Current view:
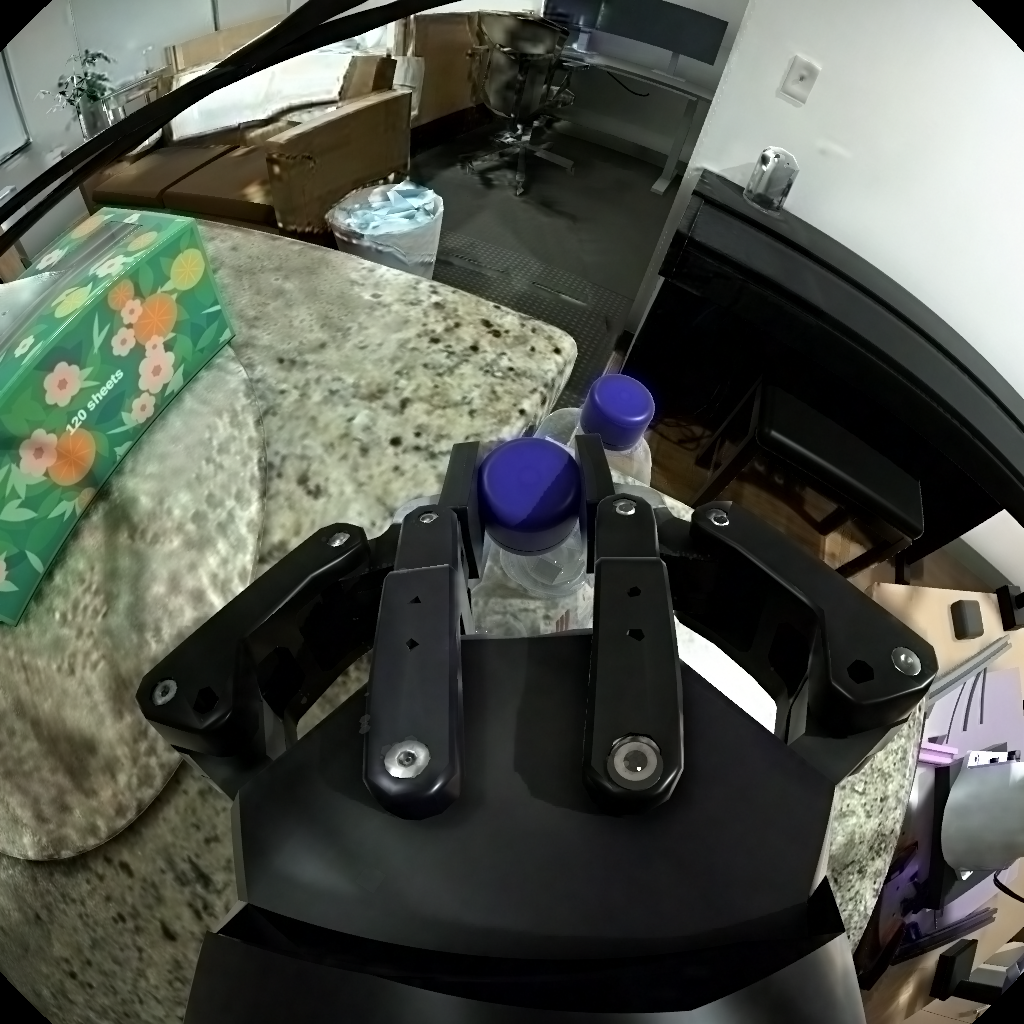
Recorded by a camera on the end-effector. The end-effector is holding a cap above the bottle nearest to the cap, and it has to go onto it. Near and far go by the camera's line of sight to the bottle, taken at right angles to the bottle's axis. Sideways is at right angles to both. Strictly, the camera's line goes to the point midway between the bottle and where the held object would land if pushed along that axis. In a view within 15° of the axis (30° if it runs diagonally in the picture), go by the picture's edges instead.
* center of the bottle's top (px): (563, 536)
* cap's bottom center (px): (529, 511)
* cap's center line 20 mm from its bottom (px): (528, 477)
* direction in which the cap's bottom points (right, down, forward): [0.04, 0.45, 0.89]
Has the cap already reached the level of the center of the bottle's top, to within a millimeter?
no
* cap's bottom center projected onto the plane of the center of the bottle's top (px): (521, 535)
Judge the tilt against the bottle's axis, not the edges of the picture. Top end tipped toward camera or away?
toward
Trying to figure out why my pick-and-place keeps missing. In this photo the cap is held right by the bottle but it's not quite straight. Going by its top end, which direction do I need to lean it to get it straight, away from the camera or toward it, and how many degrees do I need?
Away from the camera, 4°
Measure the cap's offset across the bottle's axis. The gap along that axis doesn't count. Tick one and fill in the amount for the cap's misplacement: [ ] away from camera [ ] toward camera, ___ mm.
Toward camera, 6.4 mm
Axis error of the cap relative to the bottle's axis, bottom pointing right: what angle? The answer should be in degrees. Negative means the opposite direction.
9
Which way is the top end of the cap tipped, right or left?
It's tipped left.
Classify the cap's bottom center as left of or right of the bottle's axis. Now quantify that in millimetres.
left, 13.2 mm
